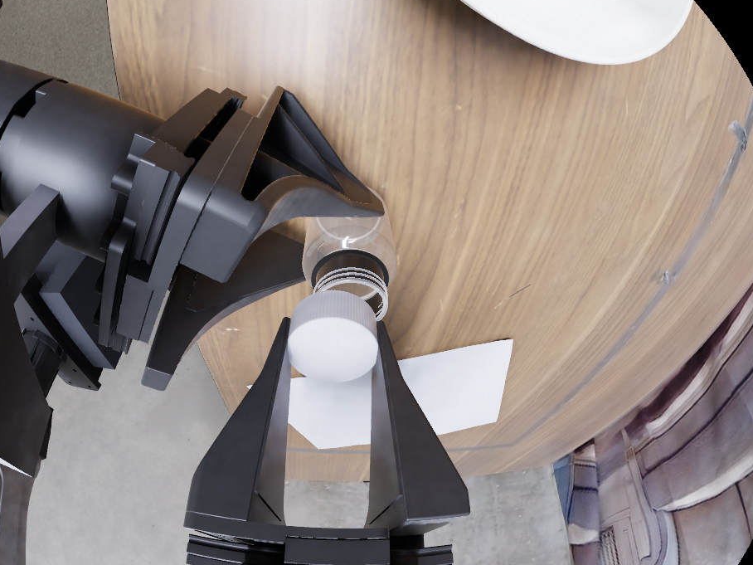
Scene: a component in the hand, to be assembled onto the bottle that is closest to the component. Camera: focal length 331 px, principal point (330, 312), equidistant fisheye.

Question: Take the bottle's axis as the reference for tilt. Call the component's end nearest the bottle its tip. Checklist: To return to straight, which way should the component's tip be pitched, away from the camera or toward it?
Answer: The tip should be pitched 9° toward the camera.

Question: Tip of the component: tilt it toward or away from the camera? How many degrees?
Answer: Toward, 9°

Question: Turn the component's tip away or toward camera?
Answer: toward

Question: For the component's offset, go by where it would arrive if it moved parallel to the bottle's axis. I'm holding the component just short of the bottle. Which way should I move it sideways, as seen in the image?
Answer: Right.

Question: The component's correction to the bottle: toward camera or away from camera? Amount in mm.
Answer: Toward camera, 4.1 mm.
